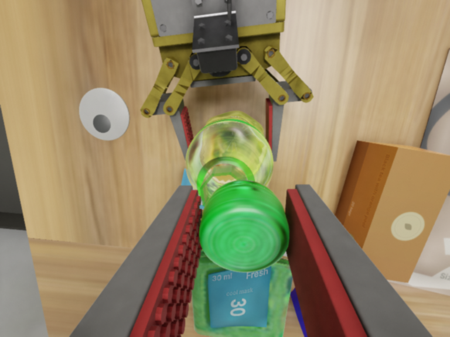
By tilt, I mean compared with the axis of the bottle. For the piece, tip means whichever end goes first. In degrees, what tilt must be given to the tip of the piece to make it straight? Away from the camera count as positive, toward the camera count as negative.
+10.4°
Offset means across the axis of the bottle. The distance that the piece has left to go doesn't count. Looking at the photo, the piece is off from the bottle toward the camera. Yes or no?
Yes
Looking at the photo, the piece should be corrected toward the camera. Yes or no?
No
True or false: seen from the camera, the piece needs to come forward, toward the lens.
False
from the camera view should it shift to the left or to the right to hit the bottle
to the left
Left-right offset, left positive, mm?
-8.7 mm
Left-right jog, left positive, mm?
8.7 mm
